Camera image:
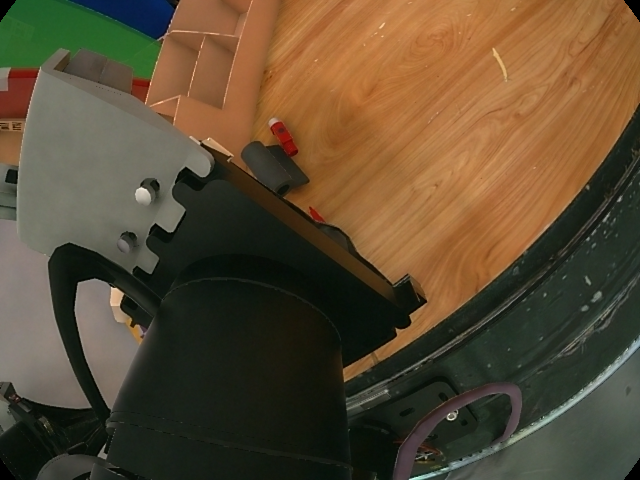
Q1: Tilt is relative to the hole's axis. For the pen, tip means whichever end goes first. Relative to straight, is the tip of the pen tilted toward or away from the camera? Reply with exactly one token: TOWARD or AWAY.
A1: AWAY
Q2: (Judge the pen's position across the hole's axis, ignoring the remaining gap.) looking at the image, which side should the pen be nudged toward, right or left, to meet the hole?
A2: left
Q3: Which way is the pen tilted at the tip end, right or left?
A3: Right
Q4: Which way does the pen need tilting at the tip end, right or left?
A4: Left
